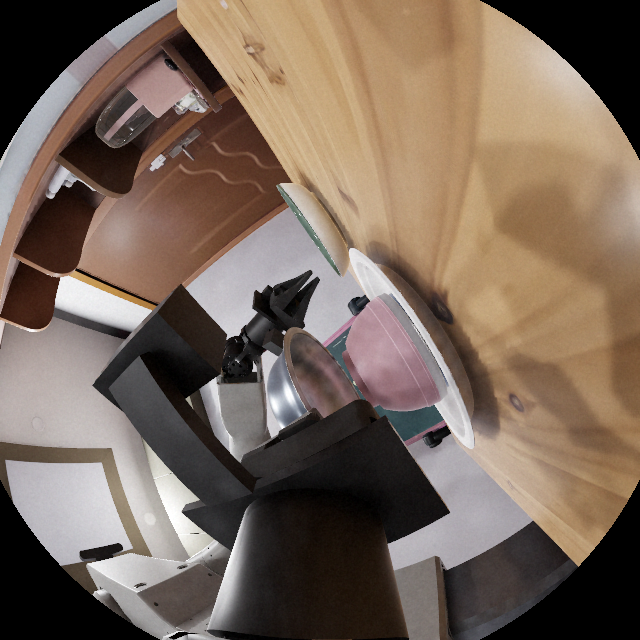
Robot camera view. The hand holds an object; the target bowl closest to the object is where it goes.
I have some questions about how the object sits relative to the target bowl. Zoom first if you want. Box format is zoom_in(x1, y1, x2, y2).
zoom_in(260, 240, 490, 470)
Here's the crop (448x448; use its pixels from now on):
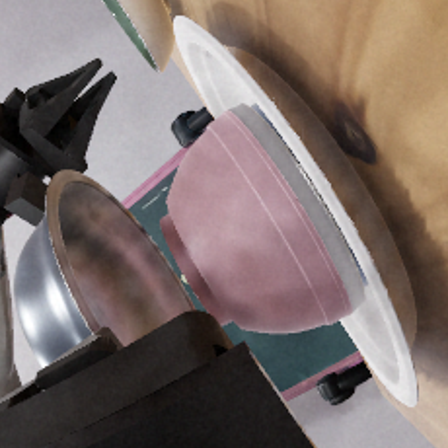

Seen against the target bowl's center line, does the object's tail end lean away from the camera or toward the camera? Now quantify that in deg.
5° away

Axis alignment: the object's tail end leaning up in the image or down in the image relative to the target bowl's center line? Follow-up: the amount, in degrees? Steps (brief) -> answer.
Leading end at (146, 290)
50 mm back along its center line: (73, 333)
If it were straight, that would be at (70, 332)
The difference has a component of 2.0 px down in the image
At about 1.77 px/mm, that's 2.0 / 1.77 = 1.1 mm
Its tail end leans asin(1.1 / 50) = 1° that way, so its leading end points up in the image
Final answer: 1° down
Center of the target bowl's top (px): (192, 272)
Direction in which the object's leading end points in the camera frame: [0.80, -0.56, -0.21]
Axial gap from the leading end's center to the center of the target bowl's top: 25.0 mm
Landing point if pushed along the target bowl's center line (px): (187, 267)
